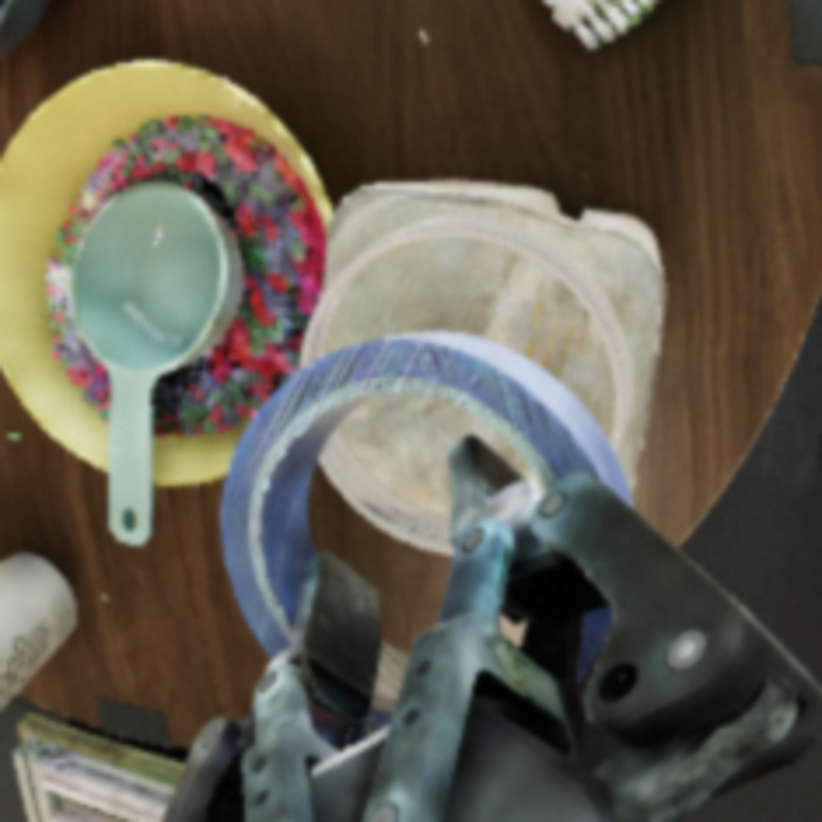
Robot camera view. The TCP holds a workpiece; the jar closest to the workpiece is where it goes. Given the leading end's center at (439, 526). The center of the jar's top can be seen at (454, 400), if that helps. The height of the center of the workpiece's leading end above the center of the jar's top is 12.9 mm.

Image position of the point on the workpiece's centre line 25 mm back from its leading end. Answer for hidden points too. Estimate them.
(403, 555)
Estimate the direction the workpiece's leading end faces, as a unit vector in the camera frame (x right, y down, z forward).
[0.37, -0.08, 0.92]
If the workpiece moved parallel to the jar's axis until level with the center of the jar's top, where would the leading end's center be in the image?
(450, 507)
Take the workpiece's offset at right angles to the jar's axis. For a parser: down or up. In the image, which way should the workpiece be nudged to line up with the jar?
up
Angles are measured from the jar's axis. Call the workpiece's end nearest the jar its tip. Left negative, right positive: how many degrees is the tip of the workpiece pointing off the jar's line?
6°
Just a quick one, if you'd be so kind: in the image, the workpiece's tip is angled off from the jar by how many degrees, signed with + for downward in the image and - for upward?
+6°
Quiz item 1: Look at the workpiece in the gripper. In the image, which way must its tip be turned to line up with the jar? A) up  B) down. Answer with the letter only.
A
